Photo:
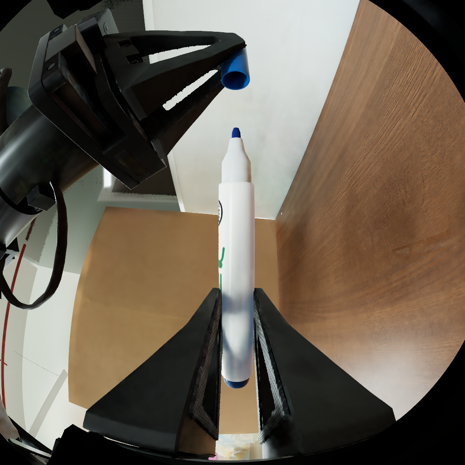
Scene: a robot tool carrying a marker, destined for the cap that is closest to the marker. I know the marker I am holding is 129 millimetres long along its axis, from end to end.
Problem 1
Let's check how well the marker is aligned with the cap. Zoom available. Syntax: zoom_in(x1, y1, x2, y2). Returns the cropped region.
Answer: zoom_in(160, 60, 310, 210)
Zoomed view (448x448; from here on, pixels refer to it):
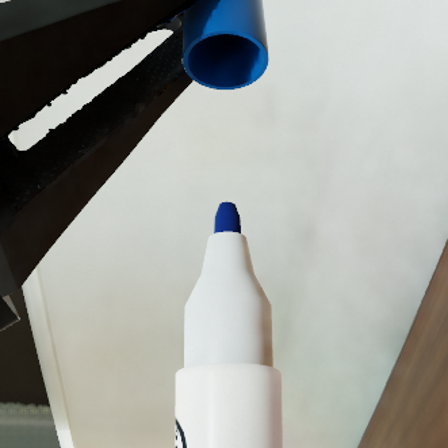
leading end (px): (227, 201)
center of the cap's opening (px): (225, 61)
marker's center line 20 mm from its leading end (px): (228, 323)
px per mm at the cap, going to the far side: 3.9
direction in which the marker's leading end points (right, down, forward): [0.00, -1.00, -0.05]
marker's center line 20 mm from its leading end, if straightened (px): (229, 314)
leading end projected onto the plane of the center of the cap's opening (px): (223, 67)
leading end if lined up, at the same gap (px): (229, 195)

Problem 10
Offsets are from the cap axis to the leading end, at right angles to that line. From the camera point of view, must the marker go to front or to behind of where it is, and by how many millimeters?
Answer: To front, 1.6 mm

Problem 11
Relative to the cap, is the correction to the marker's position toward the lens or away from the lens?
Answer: Toward the lens

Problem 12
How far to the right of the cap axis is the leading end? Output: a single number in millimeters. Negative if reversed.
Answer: -0.3

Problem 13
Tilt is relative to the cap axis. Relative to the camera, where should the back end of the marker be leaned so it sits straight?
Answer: Toward the camera

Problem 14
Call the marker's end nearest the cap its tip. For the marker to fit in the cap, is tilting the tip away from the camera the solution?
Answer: Yes
